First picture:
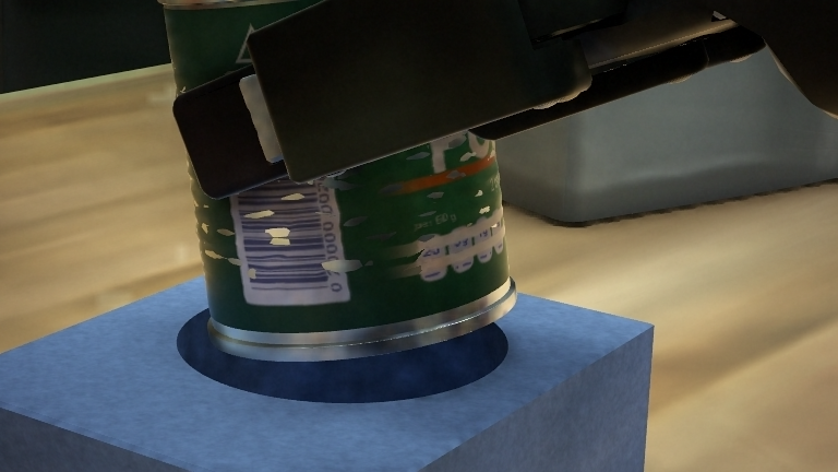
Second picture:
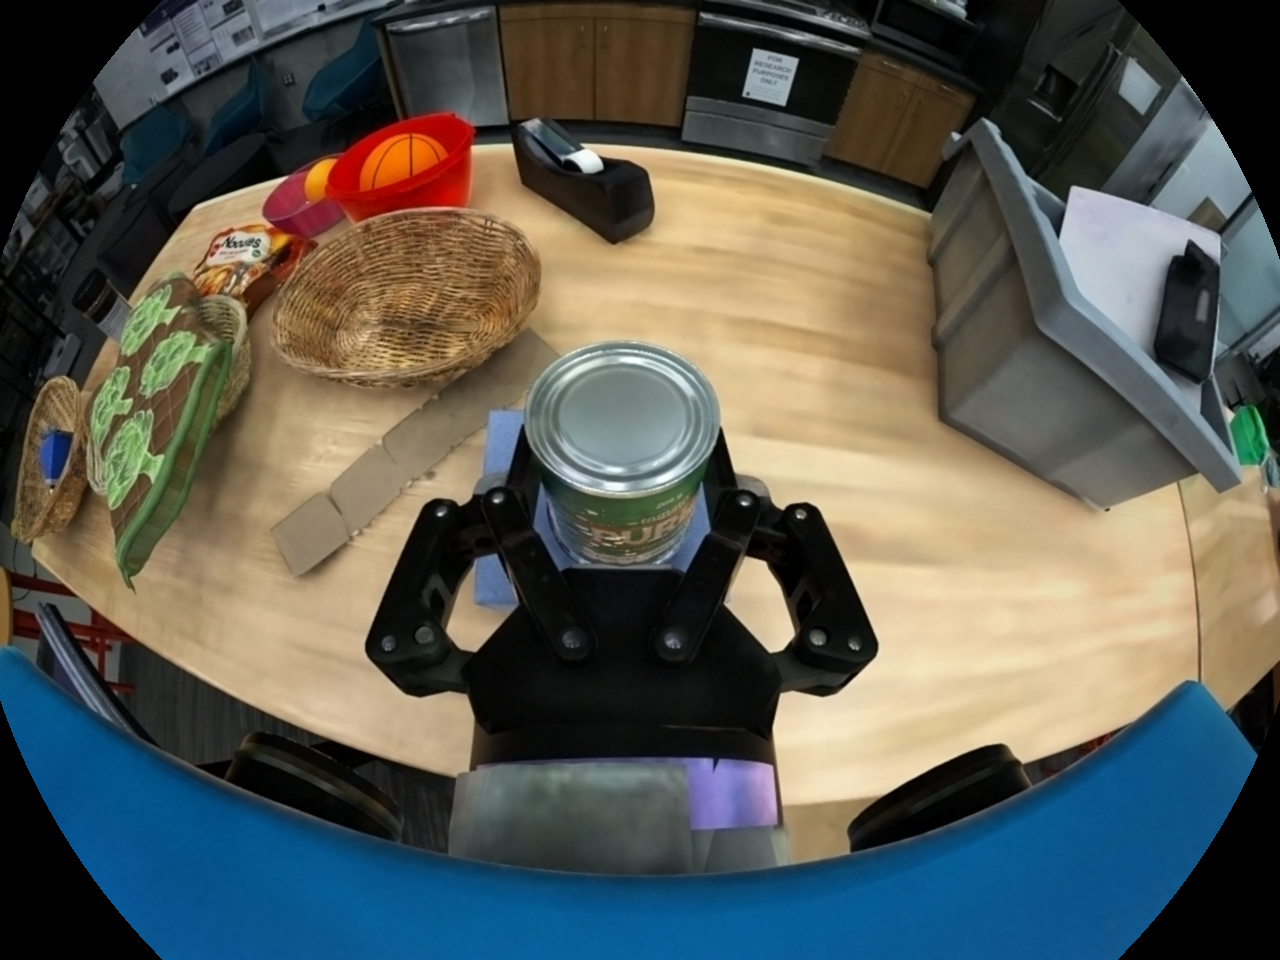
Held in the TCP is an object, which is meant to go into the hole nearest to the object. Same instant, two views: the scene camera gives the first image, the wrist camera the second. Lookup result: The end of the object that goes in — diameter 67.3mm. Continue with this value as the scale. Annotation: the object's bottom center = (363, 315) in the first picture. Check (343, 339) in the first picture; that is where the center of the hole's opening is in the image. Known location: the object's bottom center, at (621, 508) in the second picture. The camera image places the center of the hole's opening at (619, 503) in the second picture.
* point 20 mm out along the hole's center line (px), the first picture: (344, 252)
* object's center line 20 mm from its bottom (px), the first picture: (351, 225)
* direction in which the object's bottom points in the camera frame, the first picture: [0.12, 0.97, 0.21]
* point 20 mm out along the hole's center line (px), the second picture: (620, 489)
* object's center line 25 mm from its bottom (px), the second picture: (621, 482)
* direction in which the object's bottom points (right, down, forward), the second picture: [-0.04, 0.51, 0.86]
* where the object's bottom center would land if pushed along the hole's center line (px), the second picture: (621, 512)
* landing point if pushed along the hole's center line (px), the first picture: (362, 343)

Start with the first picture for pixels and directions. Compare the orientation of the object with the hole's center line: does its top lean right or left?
left

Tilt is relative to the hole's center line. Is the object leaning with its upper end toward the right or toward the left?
Its upper end is leaning toward the left.

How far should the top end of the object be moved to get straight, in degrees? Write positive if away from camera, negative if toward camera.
-5°

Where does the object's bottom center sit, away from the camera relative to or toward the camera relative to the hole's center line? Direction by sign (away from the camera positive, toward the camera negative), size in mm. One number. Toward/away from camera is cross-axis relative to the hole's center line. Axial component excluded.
-2.3

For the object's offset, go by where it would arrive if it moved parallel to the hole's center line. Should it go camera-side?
No.
